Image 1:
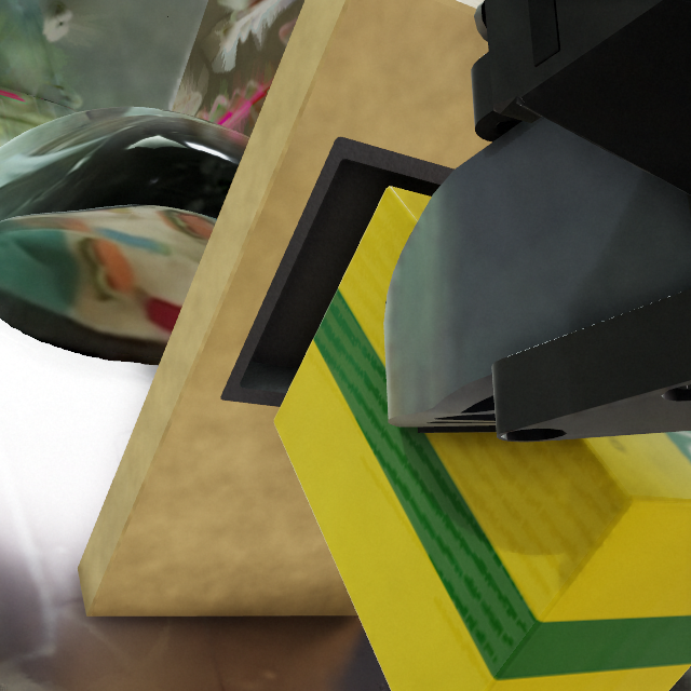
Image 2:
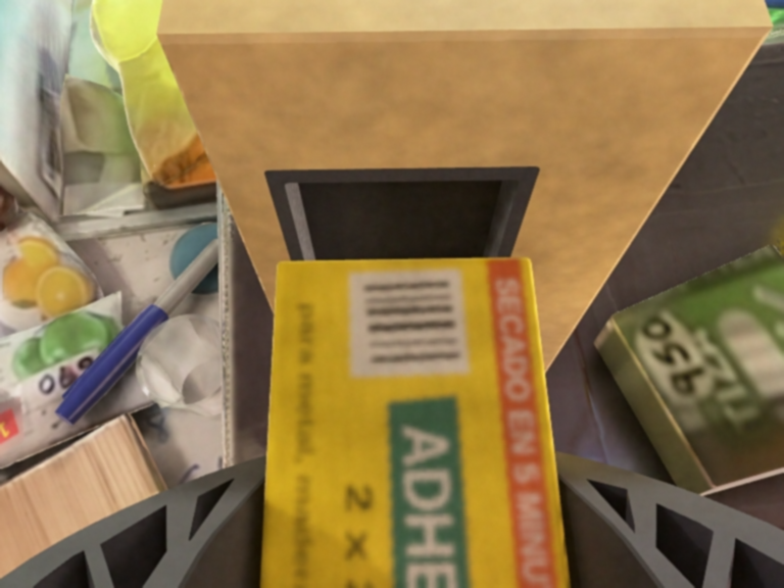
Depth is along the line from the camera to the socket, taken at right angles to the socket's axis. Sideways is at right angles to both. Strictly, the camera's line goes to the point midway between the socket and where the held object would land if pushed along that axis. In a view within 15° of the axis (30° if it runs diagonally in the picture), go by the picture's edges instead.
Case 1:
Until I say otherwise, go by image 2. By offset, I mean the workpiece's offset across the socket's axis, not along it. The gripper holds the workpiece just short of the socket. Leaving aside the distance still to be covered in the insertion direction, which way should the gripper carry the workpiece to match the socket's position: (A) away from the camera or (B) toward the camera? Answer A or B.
A

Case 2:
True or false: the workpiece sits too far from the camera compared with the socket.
False

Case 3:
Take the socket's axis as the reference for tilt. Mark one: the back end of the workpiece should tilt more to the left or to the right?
left

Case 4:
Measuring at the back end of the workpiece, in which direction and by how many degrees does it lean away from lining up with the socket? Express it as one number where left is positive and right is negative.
-2°
